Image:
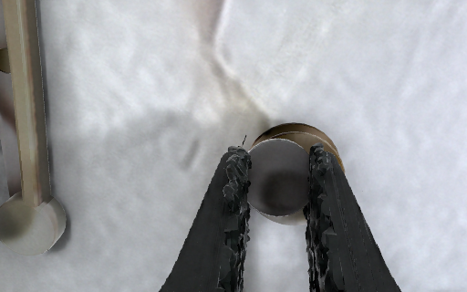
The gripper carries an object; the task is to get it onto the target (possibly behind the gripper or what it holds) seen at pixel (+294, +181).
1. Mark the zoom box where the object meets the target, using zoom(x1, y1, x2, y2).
zoom(170, 52, 410, 292)
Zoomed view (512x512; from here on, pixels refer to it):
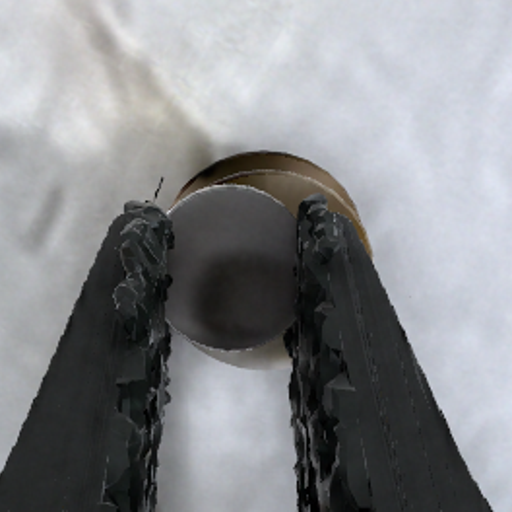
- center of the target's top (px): (264, 275)
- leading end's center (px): (228, 264)
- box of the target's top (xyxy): [158, 172, 374, 371]
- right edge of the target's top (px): (375, 268)
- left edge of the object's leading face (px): (149, 269)
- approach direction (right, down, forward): [0.08, -0.32, 0.94]
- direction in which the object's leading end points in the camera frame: [0.08, -0.08, 0.99]
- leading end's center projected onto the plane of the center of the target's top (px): (228, 251)

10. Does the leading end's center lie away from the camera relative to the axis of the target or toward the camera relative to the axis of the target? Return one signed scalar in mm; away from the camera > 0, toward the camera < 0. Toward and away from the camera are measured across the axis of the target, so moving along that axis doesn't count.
-3.0

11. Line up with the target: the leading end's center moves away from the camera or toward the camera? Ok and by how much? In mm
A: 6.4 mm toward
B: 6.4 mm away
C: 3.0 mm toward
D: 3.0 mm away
D

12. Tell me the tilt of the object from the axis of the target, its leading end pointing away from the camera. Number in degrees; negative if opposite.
14

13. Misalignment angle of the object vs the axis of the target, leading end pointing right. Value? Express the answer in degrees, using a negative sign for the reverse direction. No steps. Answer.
-1
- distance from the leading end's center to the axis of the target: 4.8 mm
